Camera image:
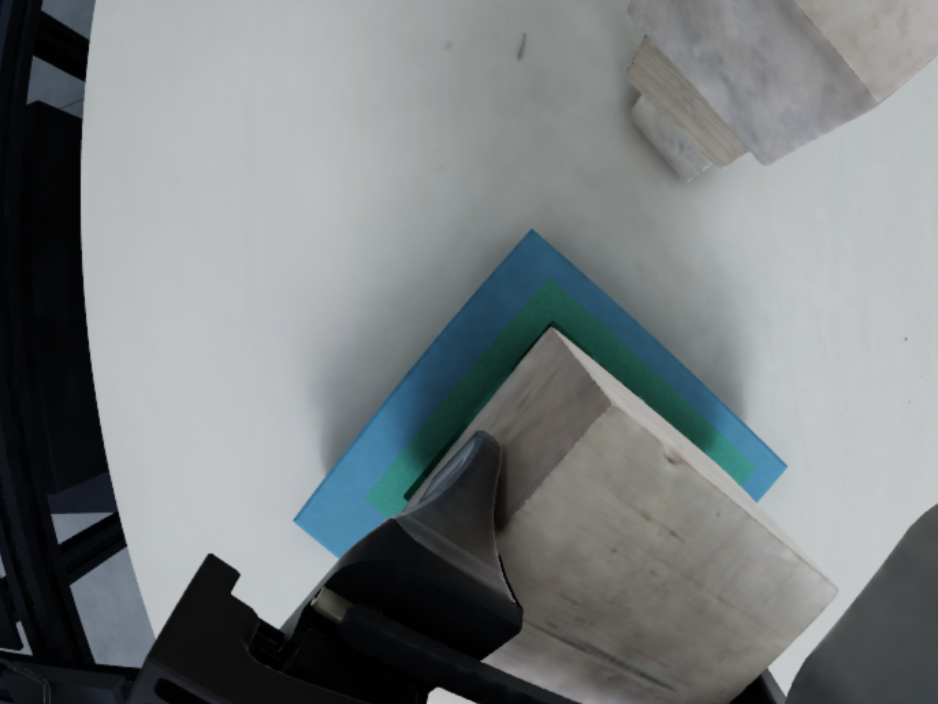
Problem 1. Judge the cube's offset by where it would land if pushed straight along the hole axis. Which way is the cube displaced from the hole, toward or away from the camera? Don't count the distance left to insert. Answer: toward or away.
toward
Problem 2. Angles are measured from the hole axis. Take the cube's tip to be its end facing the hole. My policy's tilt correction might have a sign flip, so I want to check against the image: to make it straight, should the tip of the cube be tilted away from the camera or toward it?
The tip should be tilted away from the camera.
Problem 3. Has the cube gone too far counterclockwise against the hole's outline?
Yes
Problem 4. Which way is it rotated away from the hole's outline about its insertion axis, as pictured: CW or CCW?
CCW
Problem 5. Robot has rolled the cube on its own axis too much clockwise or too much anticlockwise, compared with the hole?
anticlockwise
